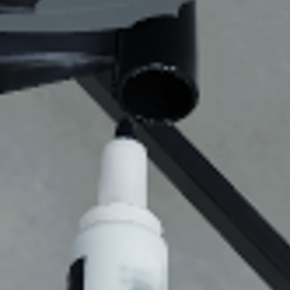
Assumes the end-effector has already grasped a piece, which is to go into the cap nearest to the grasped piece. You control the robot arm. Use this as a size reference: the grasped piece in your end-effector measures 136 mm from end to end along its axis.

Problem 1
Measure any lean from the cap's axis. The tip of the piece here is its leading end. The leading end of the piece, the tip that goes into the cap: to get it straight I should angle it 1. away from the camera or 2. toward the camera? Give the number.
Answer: 2

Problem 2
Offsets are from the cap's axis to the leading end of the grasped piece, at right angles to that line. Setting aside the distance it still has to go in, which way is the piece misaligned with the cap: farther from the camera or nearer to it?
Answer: Farther

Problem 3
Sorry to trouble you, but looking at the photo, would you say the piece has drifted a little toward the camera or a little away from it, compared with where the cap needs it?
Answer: away

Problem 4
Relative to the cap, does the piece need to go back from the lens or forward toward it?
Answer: Forward toward the lens, 1.9 mm.

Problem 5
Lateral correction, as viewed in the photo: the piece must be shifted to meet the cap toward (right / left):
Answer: Right
